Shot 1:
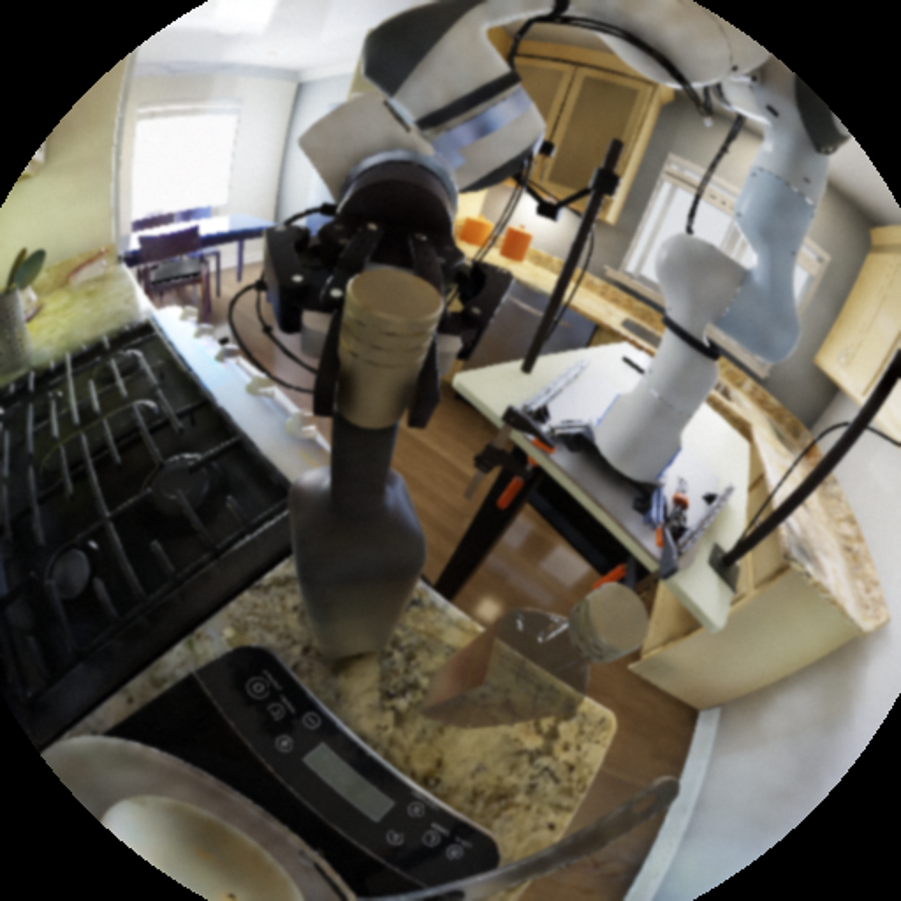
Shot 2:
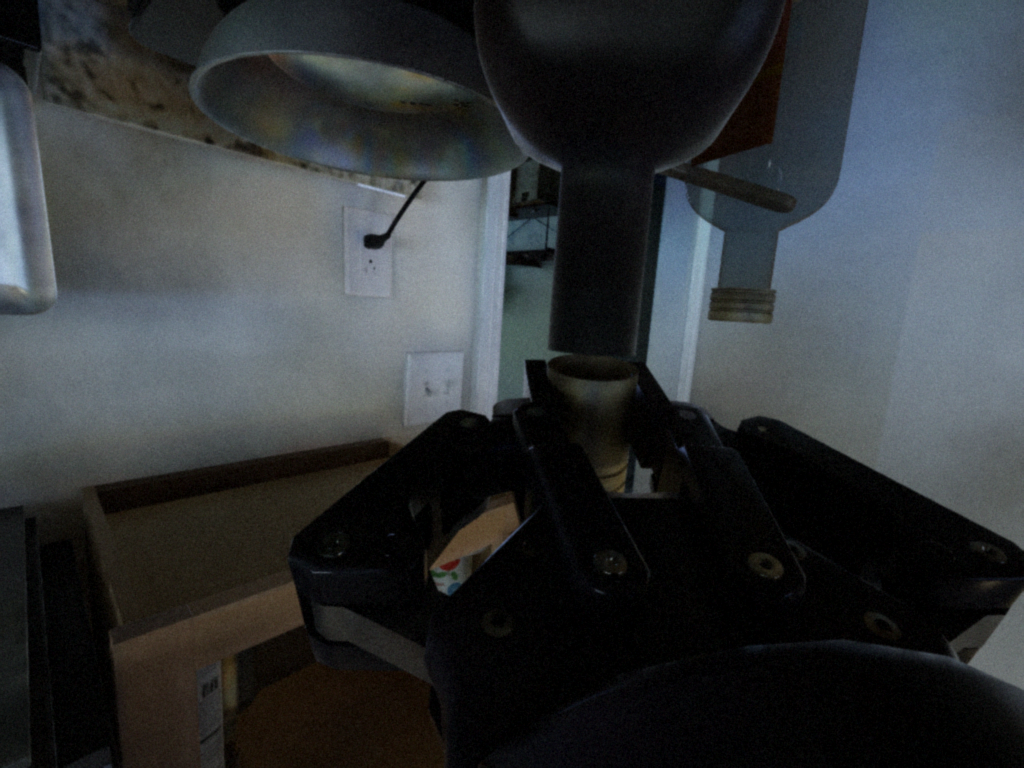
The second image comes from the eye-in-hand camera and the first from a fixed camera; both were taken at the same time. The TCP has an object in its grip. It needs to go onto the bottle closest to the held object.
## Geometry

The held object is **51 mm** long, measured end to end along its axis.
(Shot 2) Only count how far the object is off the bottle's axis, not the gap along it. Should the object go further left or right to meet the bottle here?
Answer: left
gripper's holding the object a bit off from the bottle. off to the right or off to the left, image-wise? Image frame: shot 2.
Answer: to the right
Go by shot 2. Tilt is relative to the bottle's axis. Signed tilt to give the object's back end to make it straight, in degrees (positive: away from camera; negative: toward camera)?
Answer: -11°
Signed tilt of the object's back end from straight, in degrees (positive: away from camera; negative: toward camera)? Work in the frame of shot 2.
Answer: +11°
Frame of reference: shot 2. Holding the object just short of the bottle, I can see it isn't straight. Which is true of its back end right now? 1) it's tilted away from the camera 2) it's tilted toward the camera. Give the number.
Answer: 1
